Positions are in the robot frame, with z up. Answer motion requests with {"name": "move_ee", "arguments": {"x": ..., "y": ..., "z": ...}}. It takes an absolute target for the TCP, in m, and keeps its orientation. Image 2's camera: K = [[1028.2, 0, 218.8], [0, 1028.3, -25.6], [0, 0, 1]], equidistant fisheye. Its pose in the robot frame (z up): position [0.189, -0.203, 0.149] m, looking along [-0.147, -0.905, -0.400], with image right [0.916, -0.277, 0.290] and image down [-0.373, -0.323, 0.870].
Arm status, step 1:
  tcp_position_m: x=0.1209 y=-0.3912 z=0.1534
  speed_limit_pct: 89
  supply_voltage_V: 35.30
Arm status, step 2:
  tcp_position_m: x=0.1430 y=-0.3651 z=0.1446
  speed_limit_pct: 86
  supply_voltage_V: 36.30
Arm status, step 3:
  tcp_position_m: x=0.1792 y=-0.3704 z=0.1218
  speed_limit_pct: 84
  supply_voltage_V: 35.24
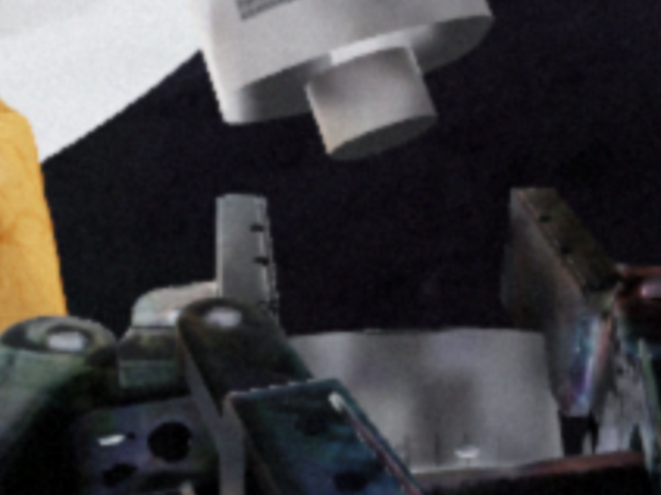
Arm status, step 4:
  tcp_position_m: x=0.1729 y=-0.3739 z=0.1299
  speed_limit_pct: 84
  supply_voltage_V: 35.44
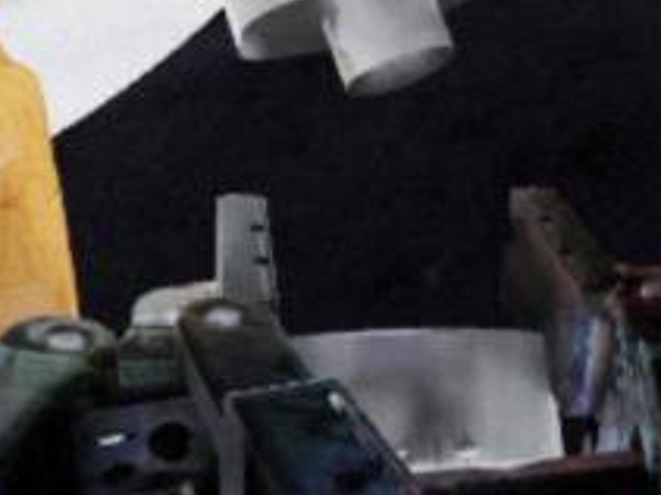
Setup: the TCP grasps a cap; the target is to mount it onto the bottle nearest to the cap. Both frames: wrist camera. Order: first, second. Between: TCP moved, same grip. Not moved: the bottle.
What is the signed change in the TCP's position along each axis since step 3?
x=-0.0063 y=-0.0035 z=0.0081
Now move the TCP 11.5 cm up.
{"name": "move_ee", "arguments": {"x": 0.1729, "y": -0.3739, "z": 0.2449}}
